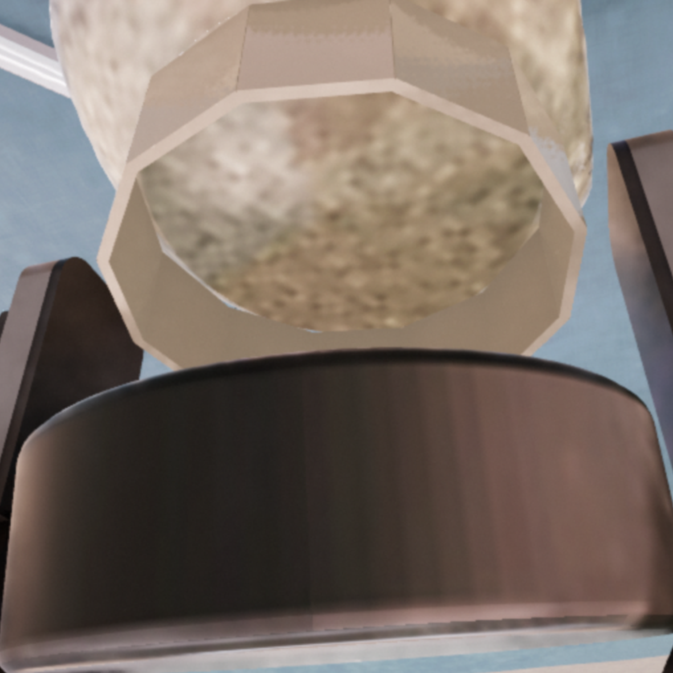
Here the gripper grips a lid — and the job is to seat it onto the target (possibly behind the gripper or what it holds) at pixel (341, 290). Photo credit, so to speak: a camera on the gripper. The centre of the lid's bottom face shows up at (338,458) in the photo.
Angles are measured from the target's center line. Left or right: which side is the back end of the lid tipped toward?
Right
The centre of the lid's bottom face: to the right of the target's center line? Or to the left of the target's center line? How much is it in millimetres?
0.3 mm left
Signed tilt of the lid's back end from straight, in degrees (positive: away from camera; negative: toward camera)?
+17°
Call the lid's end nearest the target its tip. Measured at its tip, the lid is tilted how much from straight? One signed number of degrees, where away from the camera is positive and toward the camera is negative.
-17°
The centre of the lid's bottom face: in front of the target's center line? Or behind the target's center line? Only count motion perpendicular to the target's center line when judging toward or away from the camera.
Behind
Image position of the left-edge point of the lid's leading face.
(39,476)
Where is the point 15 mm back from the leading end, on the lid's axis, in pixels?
(347,600)
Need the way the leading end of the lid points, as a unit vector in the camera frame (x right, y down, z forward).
[-0.06, -0.92, 0.39]
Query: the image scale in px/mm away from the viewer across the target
5.6
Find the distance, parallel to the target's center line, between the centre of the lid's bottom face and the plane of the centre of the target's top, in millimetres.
21.0 mm
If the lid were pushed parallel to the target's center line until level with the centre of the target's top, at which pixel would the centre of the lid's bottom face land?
(339,315)
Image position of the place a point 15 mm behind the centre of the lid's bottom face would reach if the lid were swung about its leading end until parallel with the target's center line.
(337,590)
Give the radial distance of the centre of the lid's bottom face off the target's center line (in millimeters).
4.7
